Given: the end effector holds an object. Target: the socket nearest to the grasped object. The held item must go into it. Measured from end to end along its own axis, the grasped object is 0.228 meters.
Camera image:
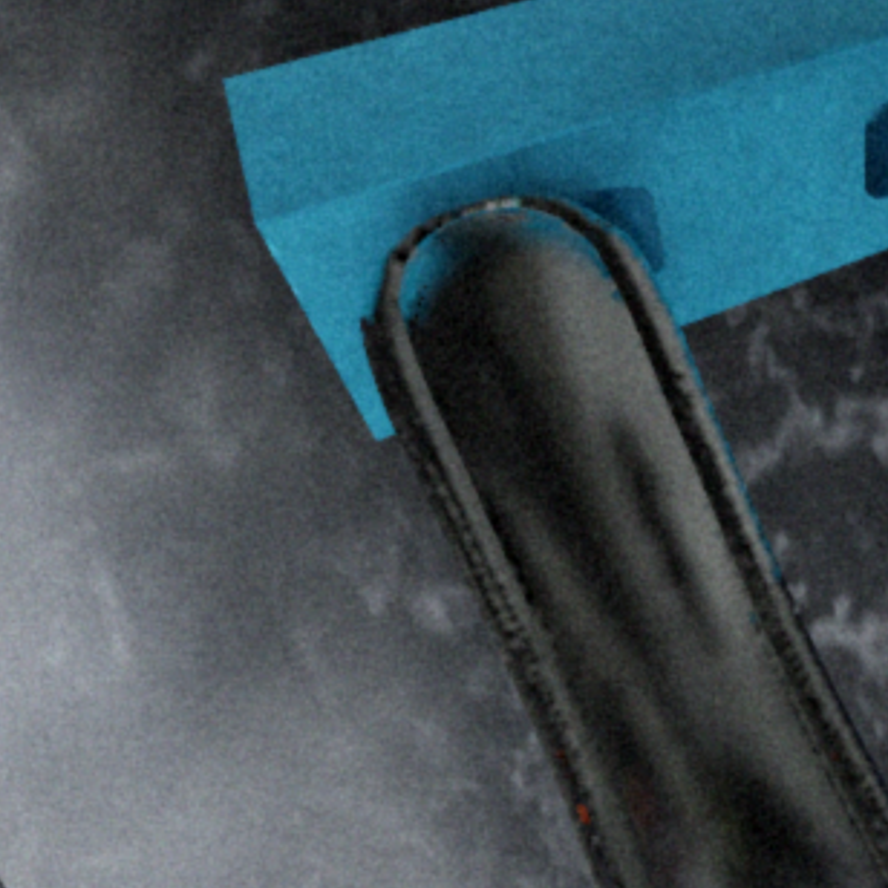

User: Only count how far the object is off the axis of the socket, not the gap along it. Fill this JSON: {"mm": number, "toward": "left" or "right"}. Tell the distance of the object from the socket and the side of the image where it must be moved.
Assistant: {"mm": 2.8, "toward": "right"}

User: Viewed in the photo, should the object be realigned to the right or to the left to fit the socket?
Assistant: Right

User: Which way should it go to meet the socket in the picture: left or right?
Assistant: Right

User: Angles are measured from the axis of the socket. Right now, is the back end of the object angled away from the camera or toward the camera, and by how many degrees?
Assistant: Toward the camera, 12 degrees

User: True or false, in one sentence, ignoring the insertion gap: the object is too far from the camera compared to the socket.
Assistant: False, it is not too far from the camera.

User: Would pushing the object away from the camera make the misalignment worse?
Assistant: No

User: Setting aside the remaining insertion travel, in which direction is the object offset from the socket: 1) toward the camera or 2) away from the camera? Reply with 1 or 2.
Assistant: 1
